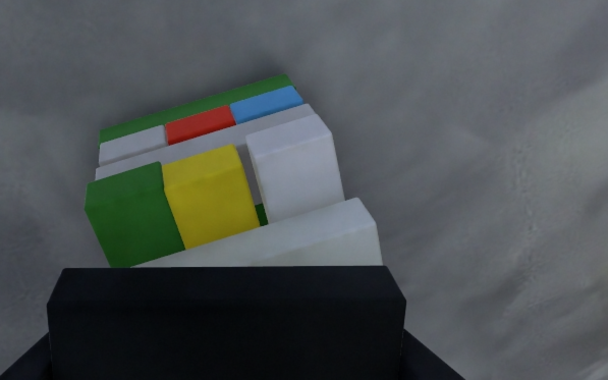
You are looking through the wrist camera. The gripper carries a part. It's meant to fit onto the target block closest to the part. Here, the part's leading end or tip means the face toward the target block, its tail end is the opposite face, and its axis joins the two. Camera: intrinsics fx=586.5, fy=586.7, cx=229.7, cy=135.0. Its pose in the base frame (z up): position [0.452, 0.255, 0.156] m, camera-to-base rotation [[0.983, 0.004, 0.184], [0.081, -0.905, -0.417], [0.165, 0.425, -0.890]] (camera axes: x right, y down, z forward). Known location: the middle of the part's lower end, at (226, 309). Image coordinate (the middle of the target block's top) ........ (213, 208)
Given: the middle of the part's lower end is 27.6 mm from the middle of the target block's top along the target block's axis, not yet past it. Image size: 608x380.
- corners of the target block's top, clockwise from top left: (161, 188), (243, 163), (261, 226), (184, 251)
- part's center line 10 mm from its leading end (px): (228, 350)
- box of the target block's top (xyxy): [161, 163, 261, 251]
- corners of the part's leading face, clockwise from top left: (62, 266), (387, 263), (378, 350), (69, 354)
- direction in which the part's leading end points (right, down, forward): [-0.03, -0.30, 0.95]
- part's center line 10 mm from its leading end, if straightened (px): (237, 357)
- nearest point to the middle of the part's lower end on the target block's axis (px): (237, 300)
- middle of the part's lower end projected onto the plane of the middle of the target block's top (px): (204, 216)
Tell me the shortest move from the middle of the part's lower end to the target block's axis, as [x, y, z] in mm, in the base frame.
[1.7, 1.9, 0.0]
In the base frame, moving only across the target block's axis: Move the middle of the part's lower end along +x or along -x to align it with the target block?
+x
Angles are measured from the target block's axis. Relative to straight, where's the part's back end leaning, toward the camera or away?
It's leaning toward the camera.
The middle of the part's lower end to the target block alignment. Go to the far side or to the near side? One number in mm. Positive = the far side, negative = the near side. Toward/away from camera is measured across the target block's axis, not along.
-1.3
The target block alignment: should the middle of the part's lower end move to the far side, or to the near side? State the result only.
near side
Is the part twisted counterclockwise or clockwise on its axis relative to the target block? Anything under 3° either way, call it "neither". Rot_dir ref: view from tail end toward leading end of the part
clockwise
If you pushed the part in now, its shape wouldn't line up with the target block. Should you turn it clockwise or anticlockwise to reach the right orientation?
Turn it anticlockwise.
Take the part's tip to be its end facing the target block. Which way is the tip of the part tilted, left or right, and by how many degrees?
Right, 6 degrees
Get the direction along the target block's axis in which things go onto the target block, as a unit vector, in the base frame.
[0.00, 0.00, -1.00]
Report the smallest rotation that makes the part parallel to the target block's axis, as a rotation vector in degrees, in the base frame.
[7, 8, 0]
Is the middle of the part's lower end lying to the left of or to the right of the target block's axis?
left
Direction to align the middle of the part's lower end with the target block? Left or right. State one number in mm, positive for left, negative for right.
-2.1
